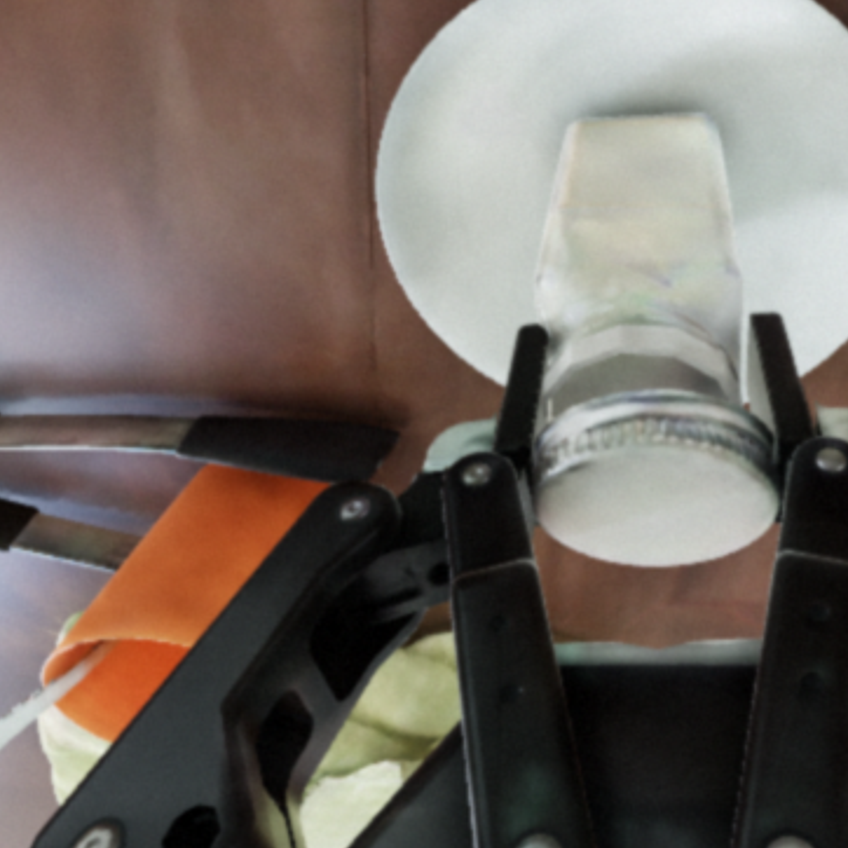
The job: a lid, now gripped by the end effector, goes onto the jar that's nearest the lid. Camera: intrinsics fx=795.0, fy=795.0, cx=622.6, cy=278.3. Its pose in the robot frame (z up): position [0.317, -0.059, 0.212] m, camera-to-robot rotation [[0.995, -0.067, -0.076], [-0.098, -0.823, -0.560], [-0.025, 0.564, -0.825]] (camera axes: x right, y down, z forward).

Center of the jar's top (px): (640, 426)
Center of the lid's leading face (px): (655, 461)
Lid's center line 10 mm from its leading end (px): (655, 512)
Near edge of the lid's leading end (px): (656, 386)
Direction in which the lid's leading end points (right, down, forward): [0.02, -0.71, 0.71]
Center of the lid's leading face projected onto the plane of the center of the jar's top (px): (654, 432)
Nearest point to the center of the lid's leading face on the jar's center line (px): (640, 455)

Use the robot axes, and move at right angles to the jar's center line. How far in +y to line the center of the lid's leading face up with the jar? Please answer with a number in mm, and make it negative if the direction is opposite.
1.8

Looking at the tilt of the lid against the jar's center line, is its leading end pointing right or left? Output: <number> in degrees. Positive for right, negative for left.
-0.1

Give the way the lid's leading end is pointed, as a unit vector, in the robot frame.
[0.01, 0.18, -0.98]

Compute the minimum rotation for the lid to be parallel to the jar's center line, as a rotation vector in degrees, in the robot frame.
[-11, 1, 0]

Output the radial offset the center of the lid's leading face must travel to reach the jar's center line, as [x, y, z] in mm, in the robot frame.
[-2.6, 1.8, 0.0]

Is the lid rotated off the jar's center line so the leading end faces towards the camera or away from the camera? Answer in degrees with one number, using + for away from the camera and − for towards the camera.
-10.5

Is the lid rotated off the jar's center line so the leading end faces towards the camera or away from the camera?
Towards

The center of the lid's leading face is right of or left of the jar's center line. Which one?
Right

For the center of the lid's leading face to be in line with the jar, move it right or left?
Left

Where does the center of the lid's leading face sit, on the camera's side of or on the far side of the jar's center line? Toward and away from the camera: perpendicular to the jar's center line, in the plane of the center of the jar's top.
Far side

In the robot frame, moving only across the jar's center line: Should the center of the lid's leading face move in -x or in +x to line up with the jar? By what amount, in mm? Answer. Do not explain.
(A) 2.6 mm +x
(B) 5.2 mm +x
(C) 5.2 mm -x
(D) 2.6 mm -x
D
